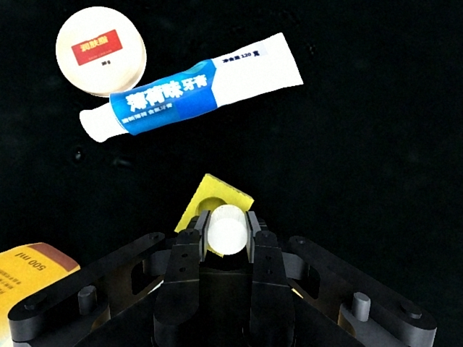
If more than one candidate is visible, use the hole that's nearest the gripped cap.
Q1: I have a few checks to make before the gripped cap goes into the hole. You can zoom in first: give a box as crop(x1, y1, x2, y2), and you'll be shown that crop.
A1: crop(160, 160, 280, 280)
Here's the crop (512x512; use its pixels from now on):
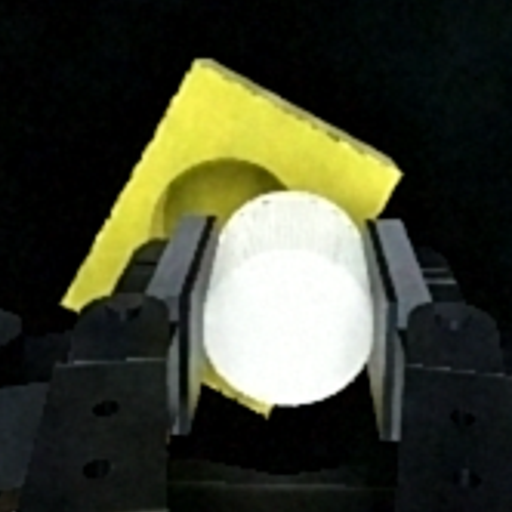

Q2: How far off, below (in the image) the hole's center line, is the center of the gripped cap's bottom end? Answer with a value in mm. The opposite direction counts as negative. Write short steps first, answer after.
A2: Leading end at (290,260), hole at (226,234)
Gap along the axis ≈ 5.5 mm
Pushed straight in, it lands at (290,252)
Its miss has a component of 18.2 px down in the image
Scale that way ≈ 4.93 px/mm
Offset = 18.2 / 4.93 = 3.7 mm
Final answer: +3.7

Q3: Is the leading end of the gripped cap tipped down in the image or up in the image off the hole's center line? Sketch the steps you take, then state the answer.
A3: Leading end at (290,260)
20 mm back along its center line: (289,315)
If it were straight, that would be at (288,291)
The difference has a component of 25.0 px down in the image
At about 5.83 px/mm, that's 25.0 / 5.83 = 4.3 mm
Its rear end leans asin(4.3 / 20) = 12° that way, so its leading end points up in the image
Final answer: Up
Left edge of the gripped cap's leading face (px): (215,260)
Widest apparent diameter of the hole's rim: 154 px
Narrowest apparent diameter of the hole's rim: 152 px
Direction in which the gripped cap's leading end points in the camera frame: [-0.01, -0.23, 0.97]
